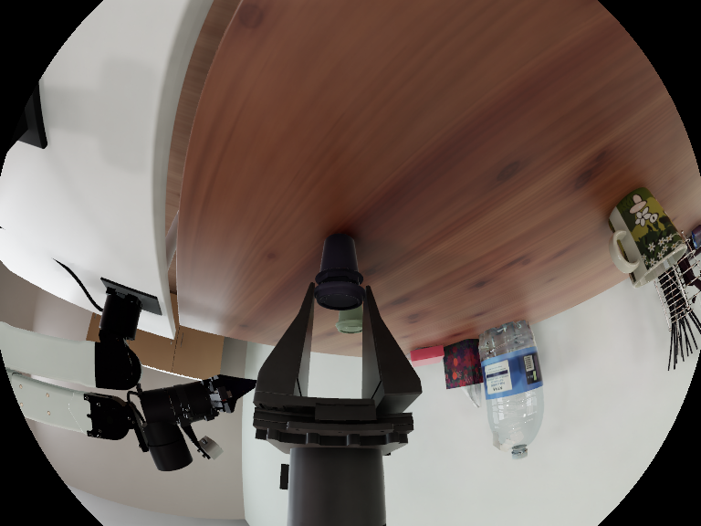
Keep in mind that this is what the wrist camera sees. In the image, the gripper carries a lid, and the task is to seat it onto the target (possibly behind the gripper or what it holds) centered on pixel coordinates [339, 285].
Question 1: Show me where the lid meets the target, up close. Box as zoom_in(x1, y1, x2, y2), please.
zoom_in(270, 230, 370, 330)
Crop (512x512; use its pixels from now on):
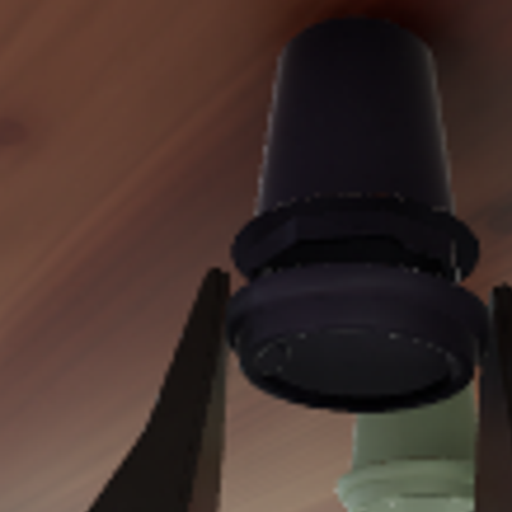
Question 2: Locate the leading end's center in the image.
[358, 323]
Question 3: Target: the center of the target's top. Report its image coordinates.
[354, 284]
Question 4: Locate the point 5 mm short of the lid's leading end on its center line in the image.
[357, 357]
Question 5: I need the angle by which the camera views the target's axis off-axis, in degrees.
63.8
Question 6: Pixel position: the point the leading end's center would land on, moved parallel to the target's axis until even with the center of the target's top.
[358, 261]
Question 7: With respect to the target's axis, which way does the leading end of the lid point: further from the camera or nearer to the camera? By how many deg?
0.2 degrees nearer
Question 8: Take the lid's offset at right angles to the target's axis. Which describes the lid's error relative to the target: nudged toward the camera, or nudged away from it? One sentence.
It's nudged toward the camera.
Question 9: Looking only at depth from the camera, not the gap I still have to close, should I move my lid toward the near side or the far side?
Toward the far side.
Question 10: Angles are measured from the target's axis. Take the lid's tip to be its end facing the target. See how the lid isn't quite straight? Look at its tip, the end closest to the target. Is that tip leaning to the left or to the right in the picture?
Right
